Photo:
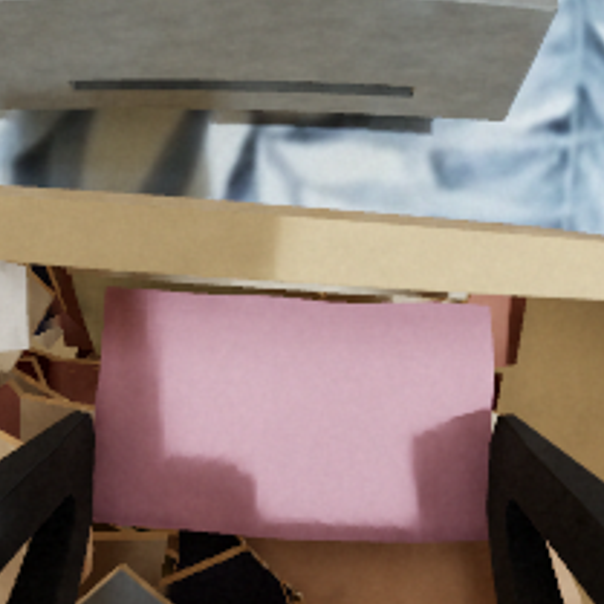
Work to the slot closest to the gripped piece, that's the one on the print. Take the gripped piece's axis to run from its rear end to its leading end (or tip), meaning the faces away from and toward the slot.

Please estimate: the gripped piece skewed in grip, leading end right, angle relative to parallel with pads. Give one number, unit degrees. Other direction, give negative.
0
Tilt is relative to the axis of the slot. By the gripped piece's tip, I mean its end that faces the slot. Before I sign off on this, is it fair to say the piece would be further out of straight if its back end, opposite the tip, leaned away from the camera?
Yes
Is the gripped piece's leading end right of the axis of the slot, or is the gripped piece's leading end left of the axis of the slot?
Right
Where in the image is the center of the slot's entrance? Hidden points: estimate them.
x=236, y=85
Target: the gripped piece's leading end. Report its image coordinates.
x=297, y=297
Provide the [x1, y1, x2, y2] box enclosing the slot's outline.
[67, 80, 415, 97]
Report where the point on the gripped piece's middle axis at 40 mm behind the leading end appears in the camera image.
x=288, y=524
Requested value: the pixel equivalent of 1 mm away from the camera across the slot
2.8
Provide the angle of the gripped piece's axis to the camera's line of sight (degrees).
83°
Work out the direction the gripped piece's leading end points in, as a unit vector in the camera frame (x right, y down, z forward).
[0.04, -0.98, 0.20]
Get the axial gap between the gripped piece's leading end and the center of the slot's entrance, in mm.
42.2 mm
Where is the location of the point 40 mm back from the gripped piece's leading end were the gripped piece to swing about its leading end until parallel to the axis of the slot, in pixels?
x=286, y=529
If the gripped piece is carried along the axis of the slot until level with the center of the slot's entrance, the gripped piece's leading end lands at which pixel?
x=307, y=93
